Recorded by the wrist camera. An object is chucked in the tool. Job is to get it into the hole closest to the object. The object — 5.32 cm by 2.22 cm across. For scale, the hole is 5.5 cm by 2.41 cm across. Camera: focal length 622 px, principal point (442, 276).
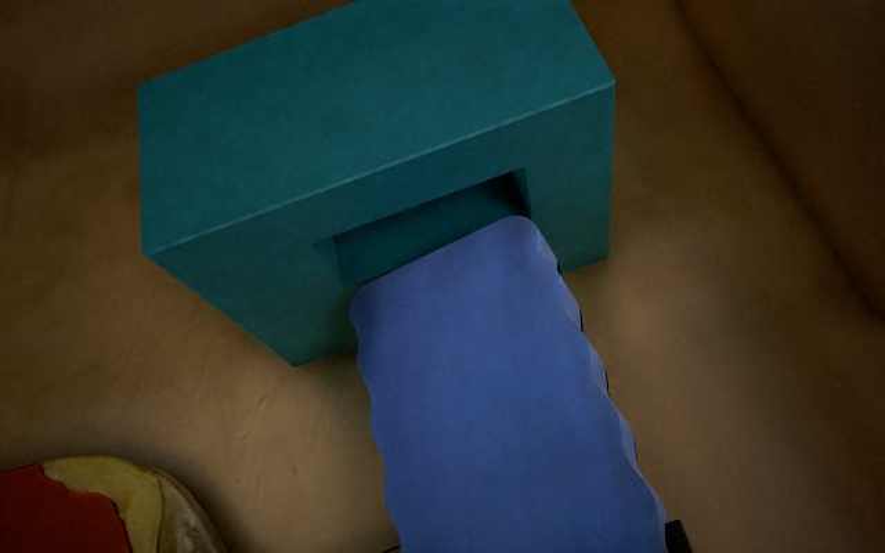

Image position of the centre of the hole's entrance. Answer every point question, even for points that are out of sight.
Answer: (427, 231)
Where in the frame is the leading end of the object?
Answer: (448, 268)
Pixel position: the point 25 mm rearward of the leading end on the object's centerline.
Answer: (474, 352)
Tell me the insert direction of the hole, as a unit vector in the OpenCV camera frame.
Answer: [-0.26, -0.83, 0.49]
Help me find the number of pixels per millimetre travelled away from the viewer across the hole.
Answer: 2.2
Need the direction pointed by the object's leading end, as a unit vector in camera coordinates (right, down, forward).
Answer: [-0.25, -0.82, 0.51]
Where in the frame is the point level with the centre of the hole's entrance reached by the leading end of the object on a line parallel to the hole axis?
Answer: (440, 245)
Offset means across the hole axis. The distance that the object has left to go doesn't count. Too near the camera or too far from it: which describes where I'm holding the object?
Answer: Too far from it.
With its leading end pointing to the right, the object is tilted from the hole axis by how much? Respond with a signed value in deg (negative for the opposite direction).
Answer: 0.4
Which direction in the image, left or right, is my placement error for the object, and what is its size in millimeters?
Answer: Right, 2 mm
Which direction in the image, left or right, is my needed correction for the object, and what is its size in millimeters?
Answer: Left, 2 mm
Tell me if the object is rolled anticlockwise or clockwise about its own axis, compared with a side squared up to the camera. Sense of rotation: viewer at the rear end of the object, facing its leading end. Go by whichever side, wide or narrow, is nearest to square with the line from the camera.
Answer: Anticlockwise
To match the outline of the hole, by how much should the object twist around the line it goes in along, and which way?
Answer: Clockwise, 11.5°.
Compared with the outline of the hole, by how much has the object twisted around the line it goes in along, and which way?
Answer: Anticlockwise, 11.5°.
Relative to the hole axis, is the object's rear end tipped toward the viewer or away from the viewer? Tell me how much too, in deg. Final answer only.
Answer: 1.5° toward
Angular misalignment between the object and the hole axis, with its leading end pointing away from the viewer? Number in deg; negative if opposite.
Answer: 1.5
